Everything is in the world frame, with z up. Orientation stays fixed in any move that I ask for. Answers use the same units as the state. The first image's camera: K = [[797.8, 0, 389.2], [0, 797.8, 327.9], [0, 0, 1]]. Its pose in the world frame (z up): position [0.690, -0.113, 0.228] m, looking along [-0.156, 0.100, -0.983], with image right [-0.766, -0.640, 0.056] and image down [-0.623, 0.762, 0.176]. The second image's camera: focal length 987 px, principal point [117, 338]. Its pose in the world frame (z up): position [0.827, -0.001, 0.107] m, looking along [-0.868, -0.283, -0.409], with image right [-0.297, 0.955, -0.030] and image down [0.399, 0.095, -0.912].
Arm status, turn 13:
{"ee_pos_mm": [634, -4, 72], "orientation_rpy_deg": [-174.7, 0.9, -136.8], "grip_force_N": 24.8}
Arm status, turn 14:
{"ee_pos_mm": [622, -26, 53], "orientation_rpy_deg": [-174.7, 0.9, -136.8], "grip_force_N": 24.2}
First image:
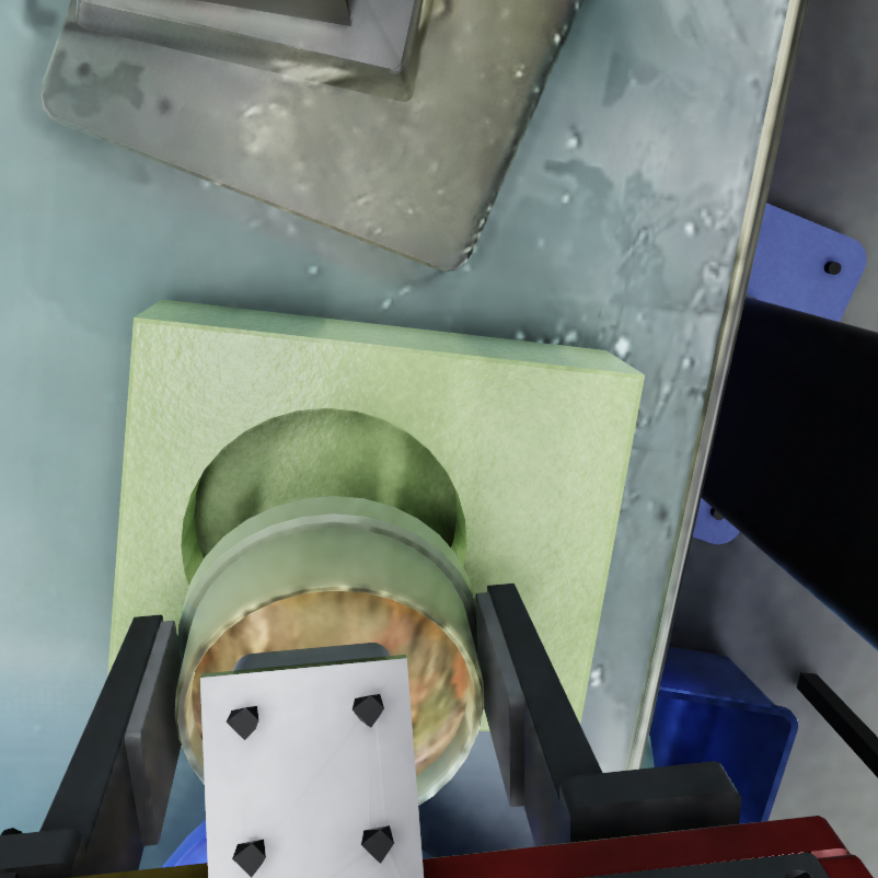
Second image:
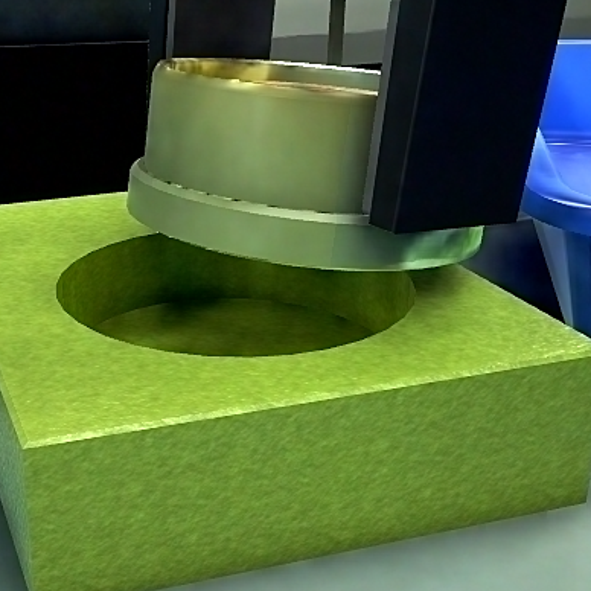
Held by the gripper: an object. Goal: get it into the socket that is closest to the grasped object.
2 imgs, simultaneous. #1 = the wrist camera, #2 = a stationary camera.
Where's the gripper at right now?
[622, -26, 53]
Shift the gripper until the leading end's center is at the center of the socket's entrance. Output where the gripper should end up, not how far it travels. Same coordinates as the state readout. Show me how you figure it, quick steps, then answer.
Now at [622, -26, 53]
Move by [12, -12, -10]
x: 622 + 12 = 634
y: -26 - 12 = -38
z: 53 - 10 = 43
=> [634, -38, 43]
